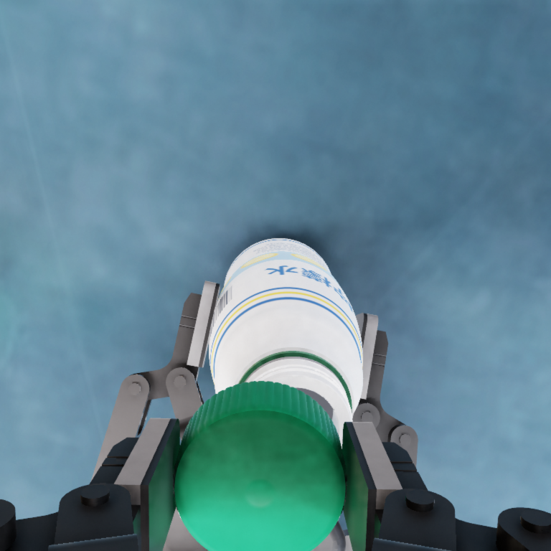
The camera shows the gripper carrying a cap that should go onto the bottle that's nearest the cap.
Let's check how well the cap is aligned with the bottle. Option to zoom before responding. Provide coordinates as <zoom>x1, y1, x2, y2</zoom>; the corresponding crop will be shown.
<zoom>100, 211, 440, 551</zoom>
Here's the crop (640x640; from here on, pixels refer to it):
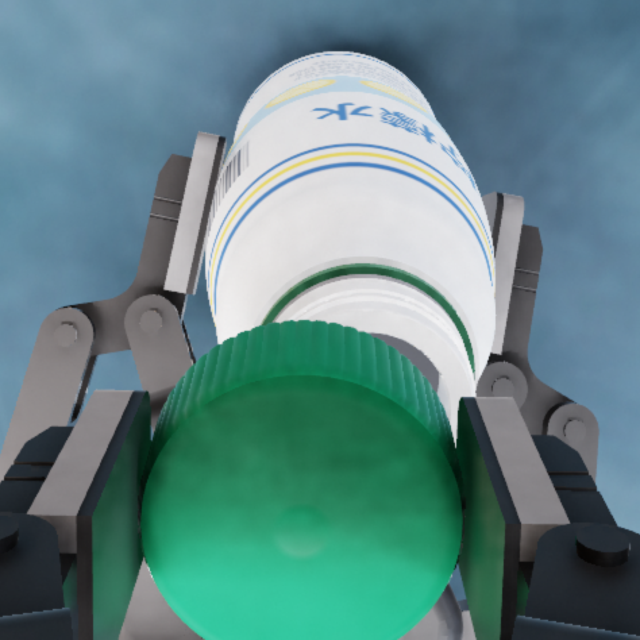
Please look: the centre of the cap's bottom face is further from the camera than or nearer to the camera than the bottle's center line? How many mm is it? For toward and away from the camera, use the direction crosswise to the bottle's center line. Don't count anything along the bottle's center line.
2.4 mm nearer
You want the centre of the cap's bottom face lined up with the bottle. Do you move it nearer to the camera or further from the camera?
further
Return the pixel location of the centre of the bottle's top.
[366, 412]
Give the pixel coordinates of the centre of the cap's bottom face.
[303, 461]
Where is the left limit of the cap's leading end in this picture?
[152, 469]
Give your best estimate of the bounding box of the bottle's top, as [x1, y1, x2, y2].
[256, 307, 476, 512]
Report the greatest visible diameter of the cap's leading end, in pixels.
303
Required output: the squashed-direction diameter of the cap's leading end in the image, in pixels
278
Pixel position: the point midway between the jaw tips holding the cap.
[302, 480]
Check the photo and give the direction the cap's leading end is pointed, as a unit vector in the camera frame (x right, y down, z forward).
[-0.01, -0.19, 0.98]
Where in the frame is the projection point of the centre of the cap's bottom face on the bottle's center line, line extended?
[373, 474]
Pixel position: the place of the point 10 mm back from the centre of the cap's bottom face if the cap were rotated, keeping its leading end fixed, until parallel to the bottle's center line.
[303, 499]
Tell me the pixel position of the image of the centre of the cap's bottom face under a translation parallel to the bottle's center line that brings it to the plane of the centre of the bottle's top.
[304, 400]
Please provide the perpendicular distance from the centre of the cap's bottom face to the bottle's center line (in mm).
9.9
